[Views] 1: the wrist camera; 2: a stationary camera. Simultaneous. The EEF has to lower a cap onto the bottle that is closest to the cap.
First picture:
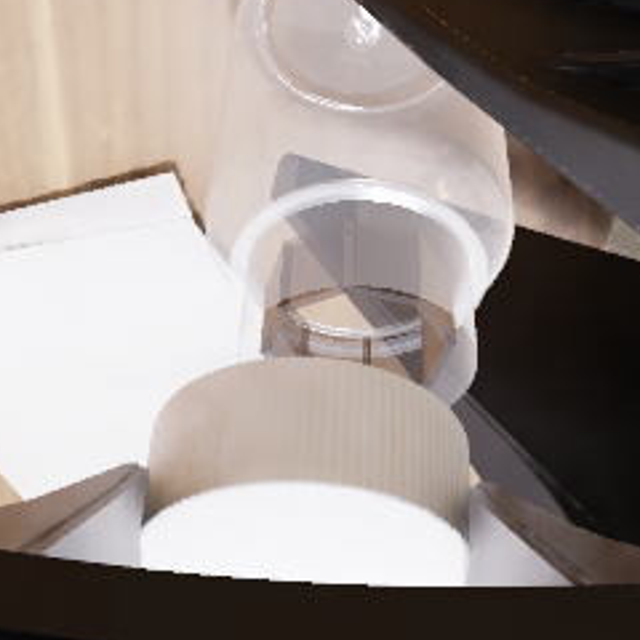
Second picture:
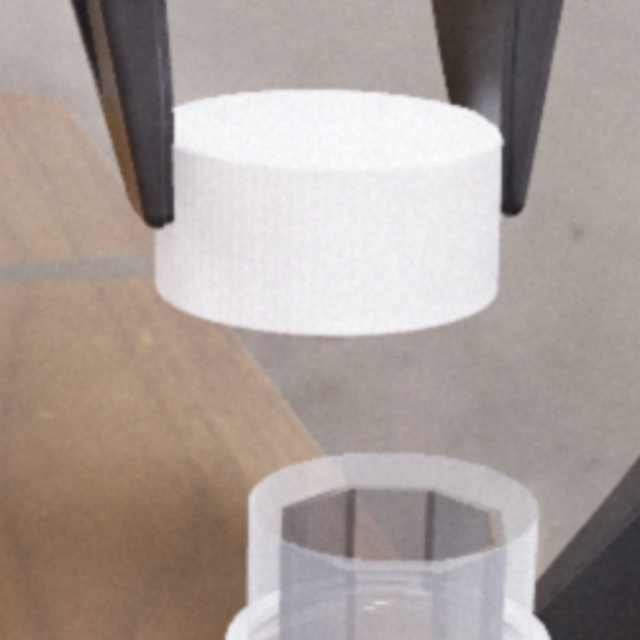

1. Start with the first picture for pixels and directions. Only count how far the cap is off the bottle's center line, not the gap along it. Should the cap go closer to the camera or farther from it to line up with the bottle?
Farther
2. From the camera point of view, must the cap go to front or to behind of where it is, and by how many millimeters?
To behind, 9.1 mm
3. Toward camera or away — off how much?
9.1 mm toward the camera.
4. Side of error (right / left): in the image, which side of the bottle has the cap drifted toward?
Left
